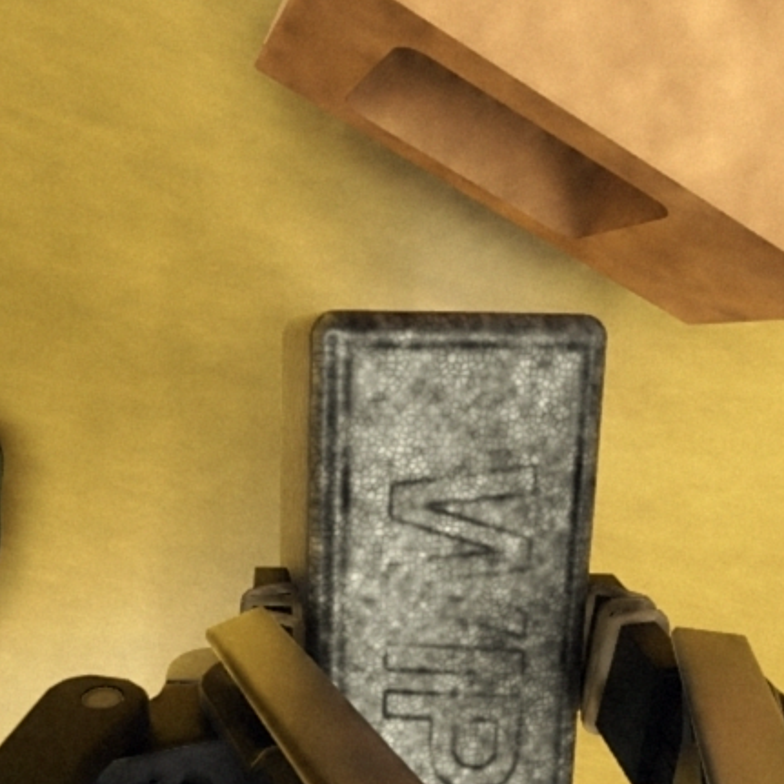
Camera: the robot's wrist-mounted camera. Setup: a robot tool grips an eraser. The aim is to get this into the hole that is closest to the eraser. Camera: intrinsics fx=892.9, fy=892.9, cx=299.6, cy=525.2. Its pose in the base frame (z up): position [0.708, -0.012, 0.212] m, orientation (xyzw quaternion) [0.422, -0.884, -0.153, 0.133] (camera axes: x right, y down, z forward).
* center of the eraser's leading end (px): [436, 312]
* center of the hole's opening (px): [499, 155]
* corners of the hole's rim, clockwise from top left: [400, 37], [679, 214], [571, 241], [339, 102]
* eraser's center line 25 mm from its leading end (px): [431, 456]
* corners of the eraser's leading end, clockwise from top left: [285, 313], [319, 307], [609, 311], [529, 316]
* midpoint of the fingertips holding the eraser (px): [422, 611]
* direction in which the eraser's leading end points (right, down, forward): [0.01, -0.98, -0.20]
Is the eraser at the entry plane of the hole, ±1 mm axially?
no
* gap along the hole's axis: 28.2 mm
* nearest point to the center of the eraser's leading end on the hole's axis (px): [427, 308]
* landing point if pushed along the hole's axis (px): [508, 159]
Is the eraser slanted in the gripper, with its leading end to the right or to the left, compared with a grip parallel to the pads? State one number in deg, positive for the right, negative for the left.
-1
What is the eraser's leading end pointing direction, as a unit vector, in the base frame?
[0.76, -0.62, -0.19]
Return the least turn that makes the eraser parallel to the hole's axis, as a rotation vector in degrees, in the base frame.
[-1, 6, -25]
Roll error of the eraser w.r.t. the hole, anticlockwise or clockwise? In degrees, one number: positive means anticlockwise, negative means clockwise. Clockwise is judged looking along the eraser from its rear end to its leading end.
1
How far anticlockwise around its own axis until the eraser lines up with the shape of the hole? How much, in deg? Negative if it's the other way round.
-1
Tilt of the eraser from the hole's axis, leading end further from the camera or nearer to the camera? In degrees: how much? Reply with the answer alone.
9° nearer
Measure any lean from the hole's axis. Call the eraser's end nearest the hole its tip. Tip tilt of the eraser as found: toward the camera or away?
As found, the tip is tilted 9° toward the camera.
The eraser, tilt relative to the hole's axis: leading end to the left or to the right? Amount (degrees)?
24° left
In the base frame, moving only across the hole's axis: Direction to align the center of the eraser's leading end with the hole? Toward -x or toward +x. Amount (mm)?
1.5 mm +x
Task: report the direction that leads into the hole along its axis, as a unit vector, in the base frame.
[0.41, -0.88, -0.24]
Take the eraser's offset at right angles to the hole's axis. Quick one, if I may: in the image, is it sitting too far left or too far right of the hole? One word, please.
right
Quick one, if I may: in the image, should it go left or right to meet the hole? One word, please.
left
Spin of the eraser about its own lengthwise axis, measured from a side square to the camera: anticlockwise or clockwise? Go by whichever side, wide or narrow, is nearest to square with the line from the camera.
clockwise
